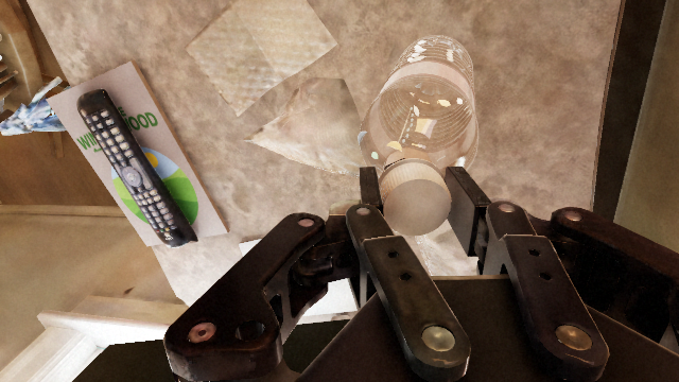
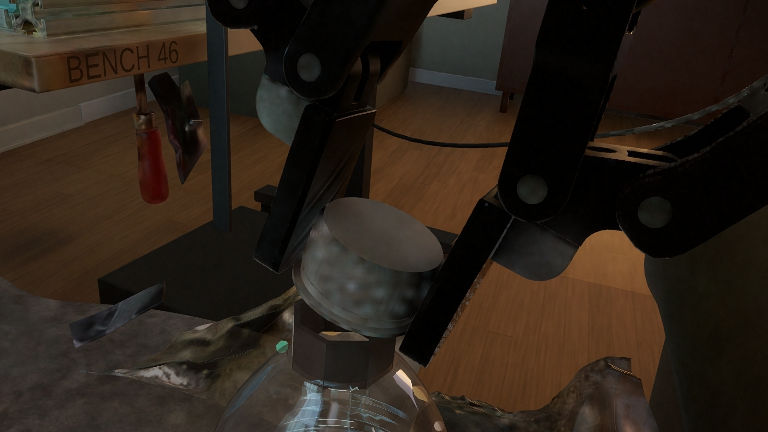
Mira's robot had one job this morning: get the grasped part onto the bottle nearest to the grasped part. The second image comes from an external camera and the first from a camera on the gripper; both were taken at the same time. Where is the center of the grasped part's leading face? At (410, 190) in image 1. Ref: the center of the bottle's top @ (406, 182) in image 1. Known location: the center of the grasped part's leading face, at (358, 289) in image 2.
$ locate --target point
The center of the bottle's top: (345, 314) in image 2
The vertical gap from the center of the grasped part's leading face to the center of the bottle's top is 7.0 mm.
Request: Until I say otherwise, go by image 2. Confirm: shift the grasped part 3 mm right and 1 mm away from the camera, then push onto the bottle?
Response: Not yet. That move goes the wrong way. Tilt the grasped part's back end 15 degrees left and 4 degrees away from the camera, pivoting on its leading end. Move the grasped part 3 mm left and 1 mm away from the camera. Then push it straight on.
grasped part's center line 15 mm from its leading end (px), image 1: (416, 208)
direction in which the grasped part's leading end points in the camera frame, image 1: [0.00, -0.48, 0.88]
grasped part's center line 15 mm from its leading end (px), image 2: (383, 234)
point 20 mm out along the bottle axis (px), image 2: (351, 234)
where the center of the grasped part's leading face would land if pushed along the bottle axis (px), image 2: (356, 316)
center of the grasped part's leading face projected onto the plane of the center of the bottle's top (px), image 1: (412, 182)
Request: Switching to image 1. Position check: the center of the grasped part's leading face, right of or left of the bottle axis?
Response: right
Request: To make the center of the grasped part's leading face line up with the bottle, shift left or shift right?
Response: left
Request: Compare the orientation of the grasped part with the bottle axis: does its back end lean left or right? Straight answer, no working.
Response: right
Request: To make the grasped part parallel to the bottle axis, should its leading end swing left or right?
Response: right
